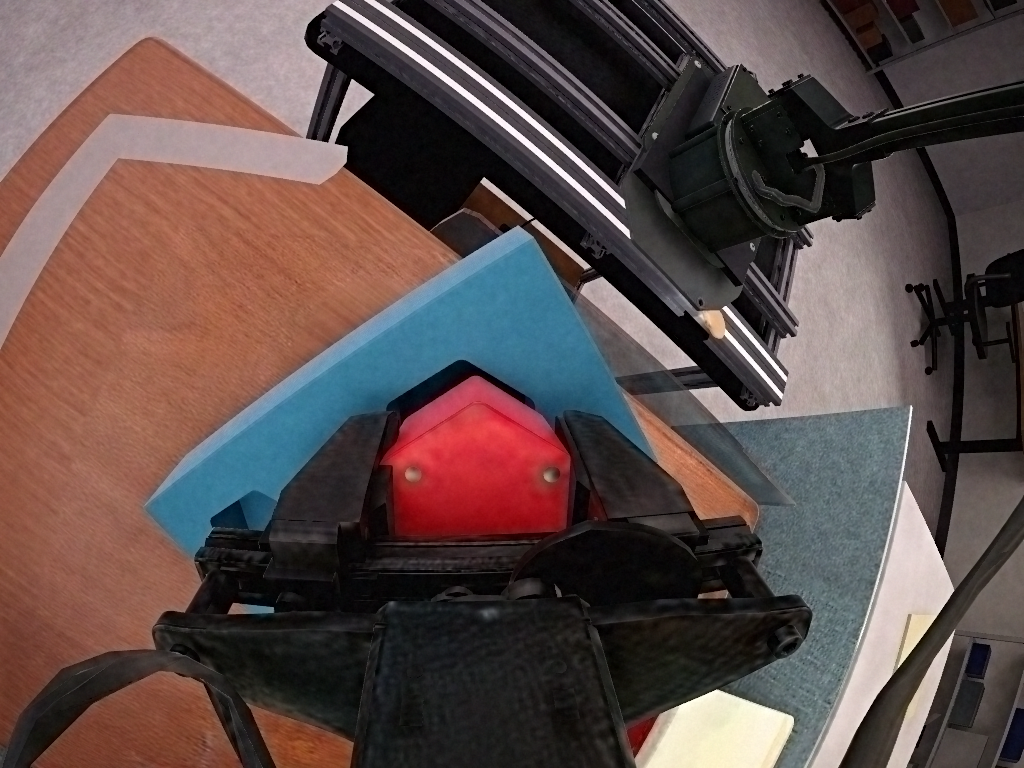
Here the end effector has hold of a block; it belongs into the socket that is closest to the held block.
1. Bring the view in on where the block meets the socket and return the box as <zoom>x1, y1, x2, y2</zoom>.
<zoom>230, 170, 630, 570</zoom>
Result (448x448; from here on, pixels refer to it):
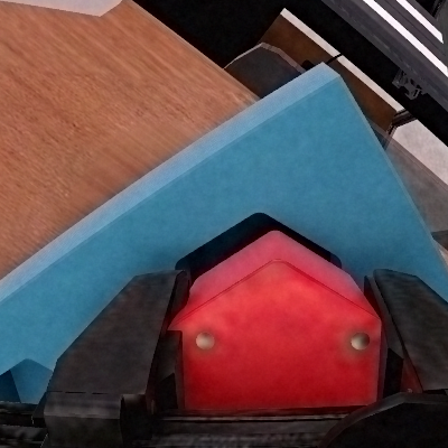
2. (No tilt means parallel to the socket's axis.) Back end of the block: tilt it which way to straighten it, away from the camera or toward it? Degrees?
Away from the camera, 14°
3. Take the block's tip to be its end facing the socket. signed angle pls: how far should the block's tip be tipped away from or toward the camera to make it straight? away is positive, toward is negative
-14°
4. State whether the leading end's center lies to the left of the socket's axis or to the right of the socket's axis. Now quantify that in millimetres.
Right, 3.4 mm
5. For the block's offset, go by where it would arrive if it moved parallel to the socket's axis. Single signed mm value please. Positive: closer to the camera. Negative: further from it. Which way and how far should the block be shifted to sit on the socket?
2.1
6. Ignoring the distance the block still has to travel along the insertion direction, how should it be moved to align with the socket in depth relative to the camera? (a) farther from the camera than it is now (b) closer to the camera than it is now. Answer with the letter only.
b
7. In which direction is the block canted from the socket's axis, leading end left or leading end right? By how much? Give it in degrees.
0 degrees
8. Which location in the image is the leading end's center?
(276, 321)
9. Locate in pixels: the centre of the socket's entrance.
(261, 302)
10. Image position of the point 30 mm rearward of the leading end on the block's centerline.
(279, 366)
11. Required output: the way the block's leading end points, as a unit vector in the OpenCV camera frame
[-0.08, -0.14, 0.99]
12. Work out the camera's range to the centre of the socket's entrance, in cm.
14.2 cm
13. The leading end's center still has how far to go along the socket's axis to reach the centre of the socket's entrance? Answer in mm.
6.1 mm
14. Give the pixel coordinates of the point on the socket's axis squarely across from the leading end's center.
(262, 314)
